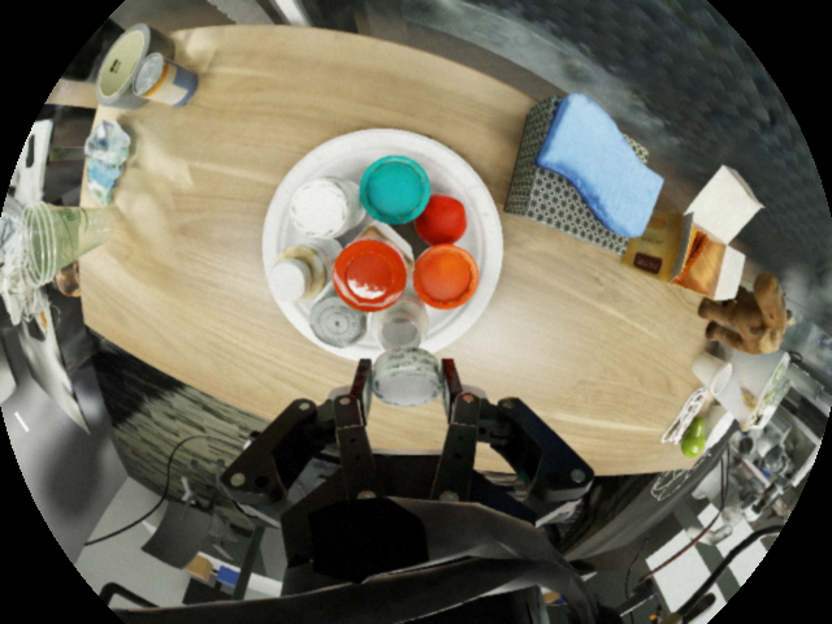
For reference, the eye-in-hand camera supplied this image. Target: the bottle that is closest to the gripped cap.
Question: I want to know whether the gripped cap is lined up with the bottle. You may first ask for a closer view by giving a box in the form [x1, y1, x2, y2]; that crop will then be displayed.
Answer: [320, 270, 460, 410]
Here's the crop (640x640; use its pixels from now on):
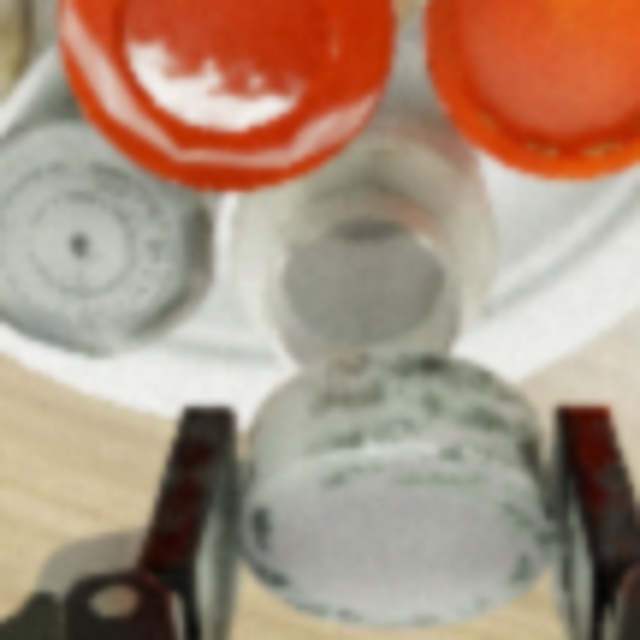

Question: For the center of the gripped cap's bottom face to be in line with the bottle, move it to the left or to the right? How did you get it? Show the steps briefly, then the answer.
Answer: Leading end at (394, 441), bottle at (362, 311)
Gap along the axis ≈ 38.1 mm
Pushed straight on, it lands at (389, 309)
Its miss has a component of 27.2 px to the right
Scale that way ≈ 6.46 px/mm
Offset = 27.2 / 6.46 = 4.2 mm
So: left

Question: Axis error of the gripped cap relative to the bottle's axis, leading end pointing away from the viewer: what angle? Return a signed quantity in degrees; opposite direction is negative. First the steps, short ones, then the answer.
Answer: If it were straight, the gripped cap would be seen about 32° from end-on
It's seen about 51° from end-on
Its rear end leans 51 - 32 = 19° away from the viewer, so its leading end points toward the viewer
So: -19

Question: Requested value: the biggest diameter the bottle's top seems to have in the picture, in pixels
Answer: 202

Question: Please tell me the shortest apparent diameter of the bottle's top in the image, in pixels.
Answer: 183

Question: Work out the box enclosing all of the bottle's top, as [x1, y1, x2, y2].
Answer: [261, 216, 463, 399]

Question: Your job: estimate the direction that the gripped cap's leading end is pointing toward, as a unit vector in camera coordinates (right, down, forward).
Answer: [-0.04, -0.65, 0.76]
